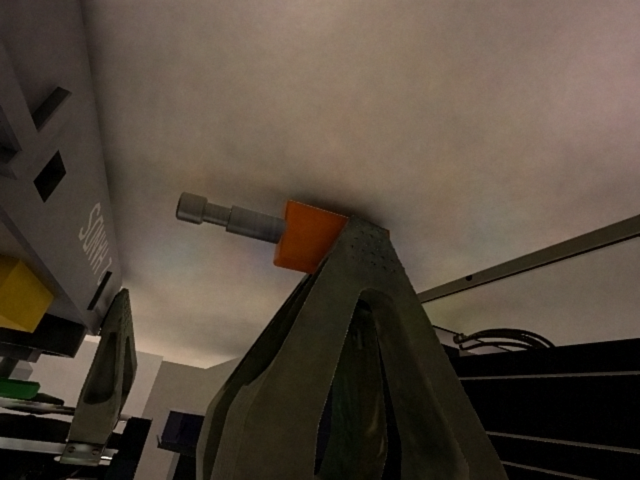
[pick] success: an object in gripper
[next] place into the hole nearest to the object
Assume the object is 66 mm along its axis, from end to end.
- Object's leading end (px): (179, 204)
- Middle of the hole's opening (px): (50, 176)
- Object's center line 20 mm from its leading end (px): (252, 224)
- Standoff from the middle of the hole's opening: 26.4 mm
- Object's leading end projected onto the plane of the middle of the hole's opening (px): (65, 163)
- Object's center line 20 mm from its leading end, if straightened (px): (249, 230)
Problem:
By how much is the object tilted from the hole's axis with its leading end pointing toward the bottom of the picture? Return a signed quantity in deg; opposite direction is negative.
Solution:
+5
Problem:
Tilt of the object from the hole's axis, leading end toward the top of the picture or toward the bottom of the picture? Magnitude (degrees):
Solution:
Down, 5 deg
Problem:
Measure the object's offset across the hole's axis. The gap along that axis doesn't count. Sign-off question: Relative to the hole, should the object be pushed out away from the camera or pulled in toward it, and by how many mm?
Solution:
In toward the camera, 3.9 mm
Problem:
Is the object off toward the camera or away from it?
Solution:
away
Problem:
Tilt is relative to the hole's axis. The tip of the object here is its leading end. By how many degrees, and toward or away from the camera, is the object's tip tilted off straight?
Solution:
2 degrees, away from the camera.
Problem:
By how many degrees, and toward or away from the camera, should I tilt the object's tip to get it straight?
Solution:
2 degrees, toward the camera.
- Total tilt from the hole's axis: 6 deg
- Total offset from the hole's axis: 5.6 mm
